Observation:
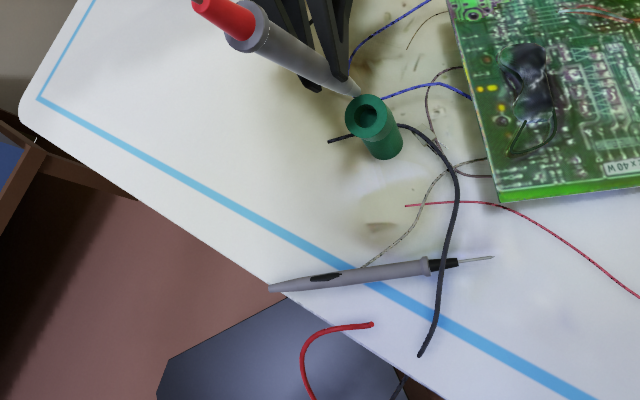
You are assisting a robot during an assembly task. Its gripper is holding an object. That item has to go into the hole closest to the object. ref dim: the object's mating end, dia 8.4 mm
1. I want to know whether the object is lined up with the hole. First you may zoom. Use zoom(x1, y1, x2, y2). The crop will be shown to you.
zoom(300, 30, 430, 160)
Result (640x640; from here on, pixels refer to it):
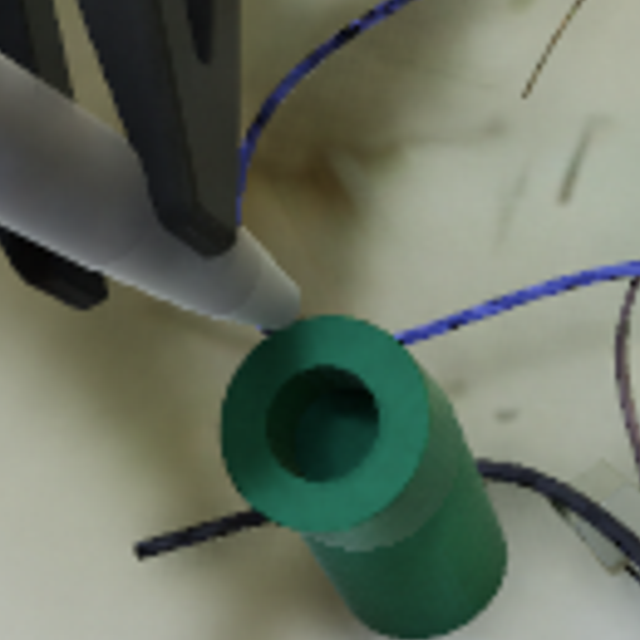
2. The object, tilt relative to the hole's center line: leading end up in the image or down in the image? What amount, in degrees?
up, 3°
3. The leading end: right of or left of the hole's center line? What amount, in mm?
left, 4.2 mm
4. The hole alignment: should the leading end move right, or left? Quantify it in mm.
right, 4.2 mm
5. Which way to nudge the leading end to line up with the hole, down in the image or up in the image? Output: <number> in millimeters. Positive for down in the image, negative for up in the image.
+13.4
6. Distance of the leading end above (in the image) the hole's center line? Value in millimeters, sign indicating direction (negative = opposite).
+13.4
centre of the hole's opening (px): (321,424)
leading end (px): (277,304)
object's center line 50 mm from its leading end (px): (135,220)
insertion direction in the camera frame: [0.34, -0.07, 0.94]
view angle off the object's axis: 18°
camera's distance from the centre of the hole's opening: 22.3 cm
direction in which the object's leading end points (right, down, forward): [0.36, -0.12, 0.93]
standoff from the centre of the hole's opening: 6.0 mm
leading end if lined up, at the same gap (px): (310,416)
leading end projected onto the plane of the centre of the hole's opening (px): (289,314)
